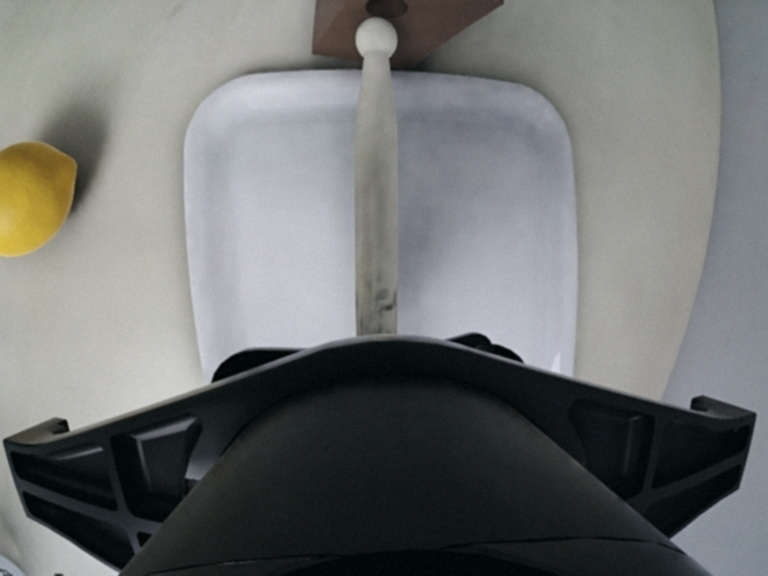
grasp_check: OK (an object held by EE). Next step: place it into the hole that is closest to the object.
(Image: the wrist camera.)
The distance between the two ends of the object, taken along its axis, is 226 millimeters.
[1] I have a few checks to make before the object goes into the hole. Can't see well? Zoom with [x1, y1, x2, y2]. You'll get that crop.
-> [300, 0, 470, 170]
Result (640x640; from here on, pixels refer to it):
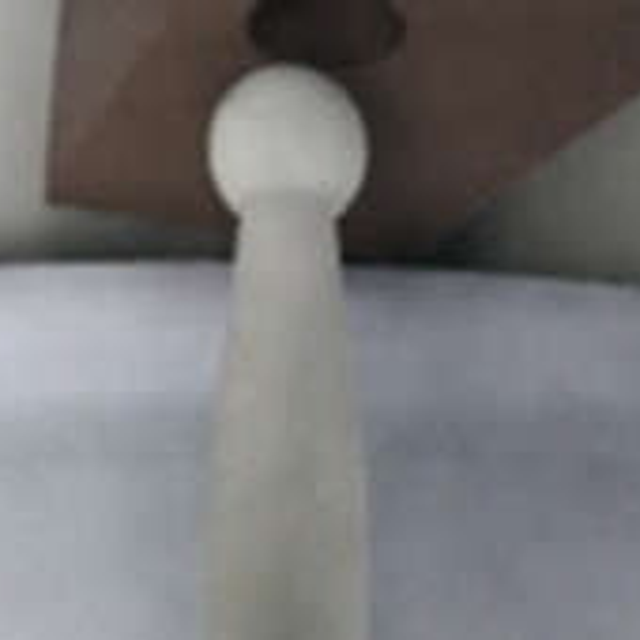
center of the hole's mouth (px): (326, 29)
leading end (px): (288, 73)
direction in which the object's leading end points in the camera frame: [0.00, -0.99, -0.12]
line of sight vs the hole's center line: 54°
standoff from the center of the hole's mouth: 3.1 mm
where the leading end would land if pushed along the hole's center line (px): (288, 50)
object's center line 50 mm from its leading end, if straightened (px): (281, 527)
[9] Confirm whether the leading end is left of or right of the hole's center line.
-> left
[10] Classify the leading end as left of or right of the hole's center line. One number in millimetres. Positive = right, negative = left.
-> -3.7
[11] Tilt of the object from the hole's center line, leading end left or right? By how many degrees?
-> left, 1°
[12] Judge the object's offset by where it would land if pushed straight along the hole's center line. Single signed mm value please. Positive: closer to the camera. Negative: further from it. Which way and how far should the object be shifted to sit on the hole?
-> 4.1
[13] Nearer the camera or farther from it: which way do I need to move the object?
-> Nearer the camera.
